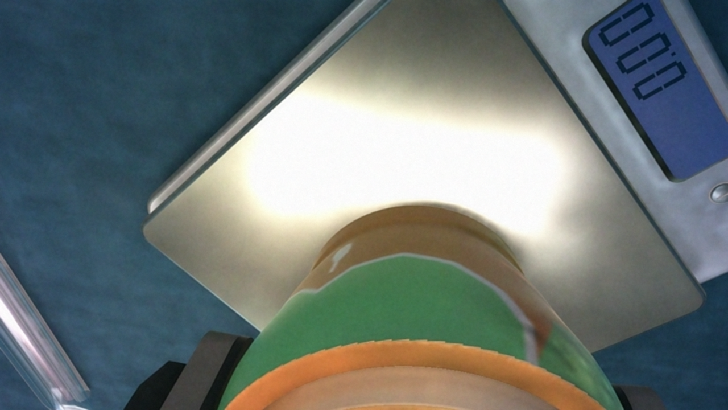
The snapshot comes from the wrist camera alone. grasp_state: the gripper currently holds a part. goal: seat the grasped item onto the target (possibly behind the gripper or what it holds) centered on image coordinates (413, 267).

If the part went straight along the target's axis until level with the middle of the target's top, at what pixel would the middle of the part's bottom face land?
[416, 271]
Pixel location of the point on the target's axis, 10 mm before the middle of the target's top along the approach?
[412, 296]
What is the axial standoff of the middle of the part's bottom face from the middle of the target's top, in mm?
10.5
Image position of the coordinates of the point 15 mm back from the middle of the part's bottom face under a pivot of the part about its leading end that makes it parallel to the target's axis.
[413, 356]
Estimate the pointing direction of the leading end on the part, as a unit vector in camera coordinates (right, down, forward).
[0.10, -0.42, 0.90]
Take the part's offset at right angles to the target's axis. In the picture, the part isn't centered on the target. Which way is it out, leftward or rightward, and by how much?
Rightward, 0.7 mm
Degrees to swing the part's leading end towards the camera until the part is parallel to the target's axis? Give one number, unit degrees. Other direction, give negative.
7
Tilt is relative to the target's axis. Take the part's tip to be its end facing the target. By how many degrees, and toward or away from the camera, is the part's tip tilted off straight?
7 degrees, away from the camera.
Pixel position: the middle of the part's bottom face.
[415, 302]
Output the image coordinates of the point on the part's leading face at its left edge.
[307, 297]
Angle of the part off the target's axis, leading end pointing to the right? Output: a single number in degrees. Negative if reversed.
-1
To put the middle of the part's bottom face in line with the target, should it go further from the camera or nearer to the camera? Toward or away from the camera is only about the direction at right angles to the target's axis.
Nearer
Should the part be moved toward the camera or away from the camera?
toward the camera
